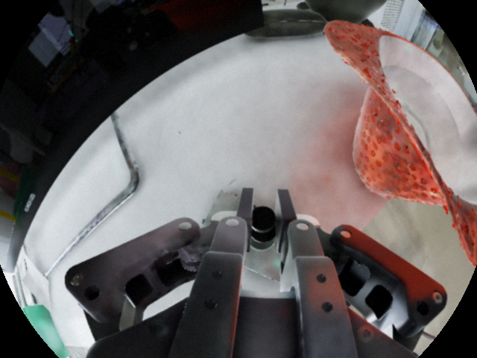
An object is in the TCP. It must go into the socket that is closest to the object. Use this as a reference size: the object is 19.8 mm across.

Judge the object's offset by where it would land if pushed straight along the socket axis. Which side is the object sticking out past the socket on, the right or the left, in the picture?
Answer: right

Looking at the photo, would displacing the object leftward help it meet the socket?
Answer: Yes

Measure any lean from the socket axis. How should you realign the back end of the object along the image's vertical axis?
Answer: Tilt it down

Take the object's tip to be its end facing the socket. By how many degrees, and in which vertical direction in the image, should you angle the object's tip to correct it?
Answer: 19° up

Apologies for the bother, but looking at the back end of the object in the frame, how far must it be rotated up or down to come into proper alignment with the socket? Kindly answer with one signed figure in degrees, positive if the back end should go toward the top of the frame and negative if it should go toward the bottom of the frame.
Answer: -19°

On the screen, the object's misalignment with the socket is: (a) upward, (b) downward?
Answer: (a) upward

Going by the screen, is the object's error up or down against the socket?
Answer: The error is up on the screen.

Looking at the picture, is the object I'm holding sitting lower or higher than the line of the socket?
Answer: higher
